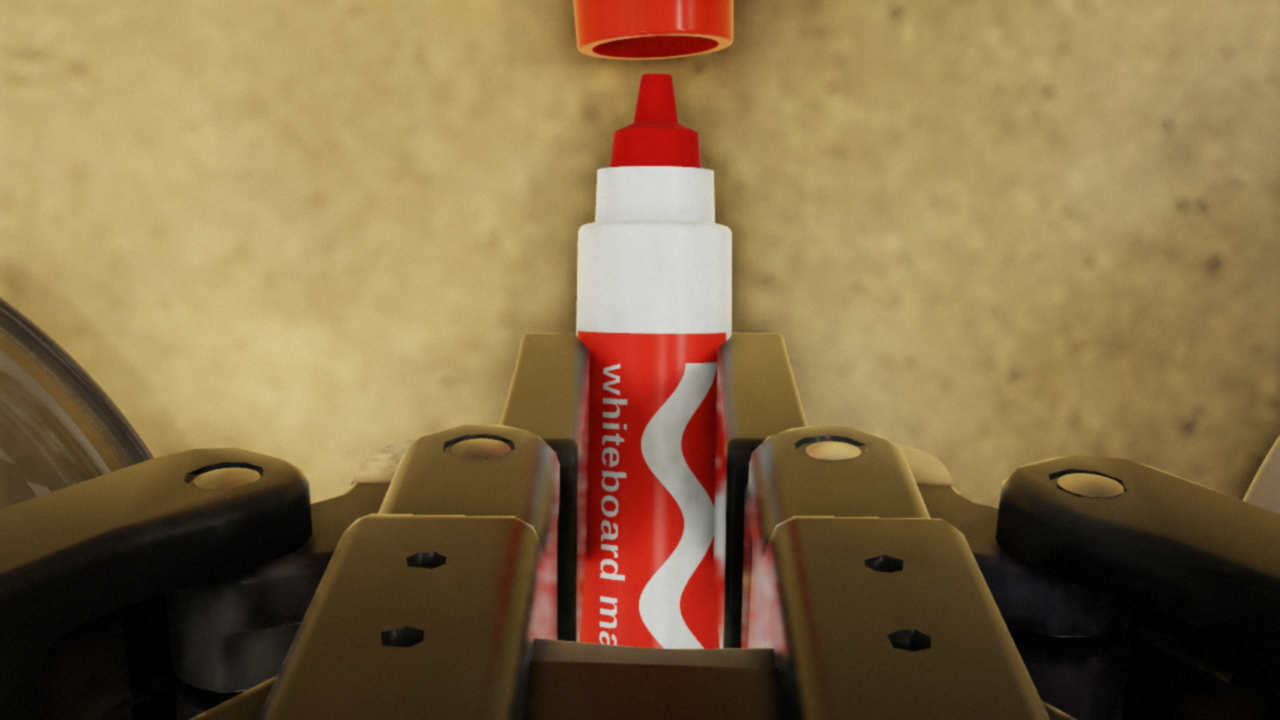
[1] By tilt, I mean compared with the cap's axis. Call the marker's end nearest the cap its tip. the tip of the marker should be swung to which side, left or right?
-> left
